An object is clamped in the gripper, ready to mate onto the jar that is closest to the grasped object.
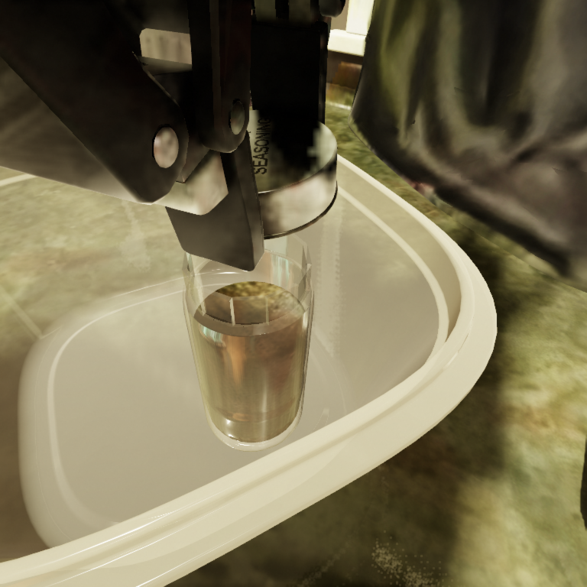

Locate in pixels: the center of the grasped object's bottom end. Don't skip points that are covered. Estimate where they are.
[261, 190]

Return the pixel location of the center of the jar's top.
[247, 255]

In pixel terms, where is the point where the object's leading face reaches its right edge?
[336, 183]

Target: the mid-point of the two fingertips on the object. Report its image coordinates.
[262, 200]

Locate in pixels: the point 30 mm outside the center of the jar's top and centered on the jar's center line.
[243, 155]

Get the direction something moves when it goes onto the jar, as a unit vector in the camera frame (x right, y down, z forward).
[-0.04, 0.73, 0.68]

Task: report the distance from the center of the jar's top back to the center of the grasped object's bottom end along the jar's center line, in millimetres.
14

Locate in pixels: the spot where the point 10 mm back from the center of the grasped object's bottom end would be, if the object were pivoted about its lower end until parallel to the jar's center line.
[261, 158]

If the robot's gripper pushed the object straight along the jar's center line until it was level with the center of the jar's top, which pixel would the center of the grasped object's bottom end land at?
[262, 229]

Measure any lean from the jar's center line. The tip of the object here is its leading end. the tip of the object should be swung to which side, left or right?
left

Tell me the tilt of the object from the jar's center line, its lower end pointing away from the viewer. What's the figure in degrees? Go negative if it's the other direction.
7

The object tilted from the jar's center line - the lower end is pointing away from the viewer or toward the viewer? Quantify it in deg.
7° away

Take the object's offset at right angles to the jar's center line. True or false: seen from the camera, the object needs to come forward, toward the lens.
True
